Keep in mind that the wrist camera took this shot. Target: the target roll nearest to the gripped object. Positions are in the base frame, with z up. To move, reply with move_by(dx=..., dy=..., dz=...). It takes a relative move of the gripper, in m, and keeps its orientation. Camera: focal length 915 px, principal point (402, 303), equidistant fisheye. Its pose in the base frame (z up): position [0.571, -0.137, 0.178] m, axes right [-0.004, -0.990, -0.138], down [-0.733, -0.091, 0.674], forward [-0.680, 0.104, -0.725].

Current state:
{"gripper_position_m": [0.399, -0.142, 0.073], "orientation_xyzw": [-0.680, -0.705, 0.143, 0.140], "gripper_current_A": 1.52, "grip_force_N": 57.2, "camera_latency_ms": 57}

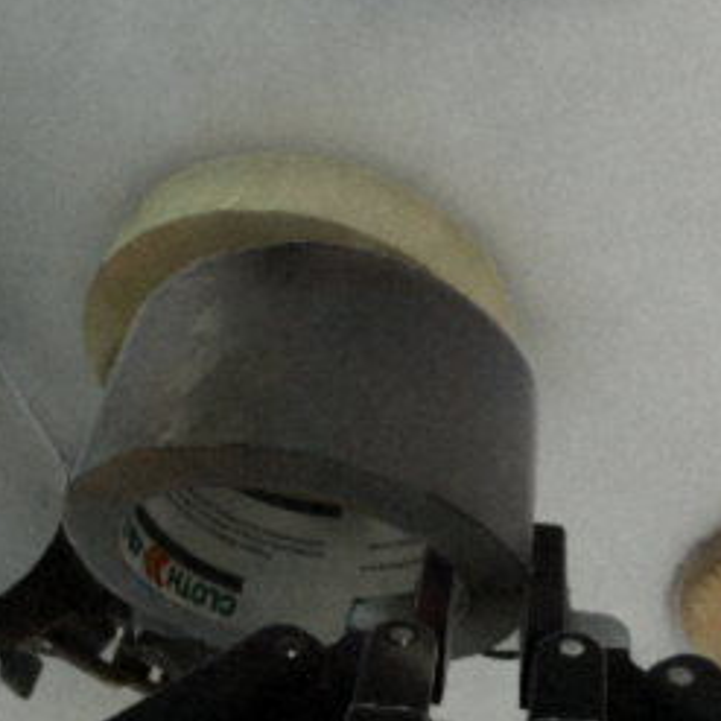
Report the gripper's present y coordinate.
-0.142

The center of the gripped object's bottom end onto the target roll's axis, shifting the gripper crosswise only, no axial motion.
move_by(dx=-0.012, dy=0.014, dz=0.000)
